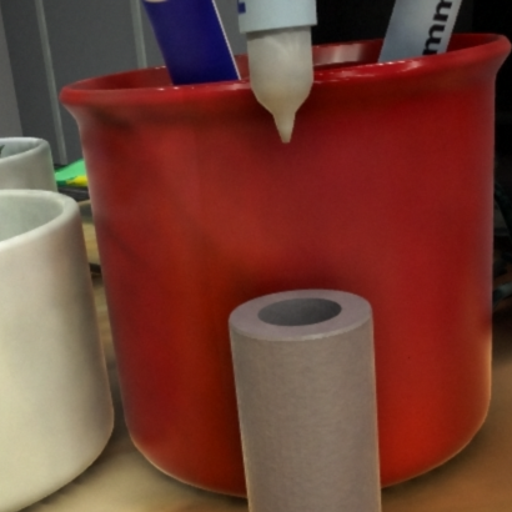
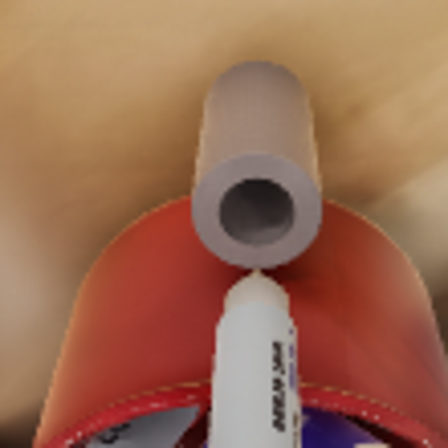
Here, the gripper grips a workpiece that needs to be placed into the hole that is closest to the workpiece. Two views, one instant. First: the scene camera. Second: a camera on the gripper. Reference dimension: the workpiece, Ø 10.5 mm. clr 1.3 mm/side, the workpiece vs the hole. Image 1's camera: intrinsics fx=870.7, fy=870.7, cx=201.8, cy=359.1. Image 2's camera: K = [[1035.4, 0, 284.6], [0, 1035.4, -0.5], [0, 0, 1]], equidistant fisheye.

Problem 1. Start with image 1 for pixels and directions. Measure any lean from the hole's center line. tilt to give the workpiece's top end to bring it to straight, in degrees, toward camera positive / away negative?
+2°
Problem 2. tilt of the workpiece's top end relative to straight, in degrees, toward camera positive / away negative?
-2°
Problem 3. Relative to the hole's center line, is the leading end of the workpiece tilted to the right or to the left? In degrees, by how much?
0 degrees
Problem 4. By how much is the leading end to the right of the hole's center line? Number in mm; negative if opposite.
0
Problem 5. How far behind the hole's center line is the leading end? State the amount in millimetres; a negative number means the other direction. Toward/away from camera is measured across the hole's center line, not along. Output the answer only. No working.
-4
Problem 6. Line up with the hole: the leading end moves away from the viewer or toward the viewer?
away
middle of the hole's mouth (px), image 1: [299, 311]
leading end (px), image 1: [286, 142]
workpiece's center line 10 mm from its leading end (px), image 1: [280, 67]
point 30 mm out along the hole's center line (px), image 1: [284, 114]
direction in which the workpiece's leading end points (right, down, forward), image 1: [0.11, 0.94, 0.33]
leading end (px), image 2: [257, 272]
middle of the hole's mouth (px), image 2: [256, 213]
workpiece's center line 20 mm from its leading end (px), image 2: [256, 356]
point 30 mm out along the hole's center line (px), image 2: [256, 308]
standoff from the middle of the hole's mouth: 27 mm
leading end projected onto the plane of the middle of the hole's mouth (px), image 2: [257, 191]
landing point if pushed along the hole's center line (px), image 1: [300, 320]
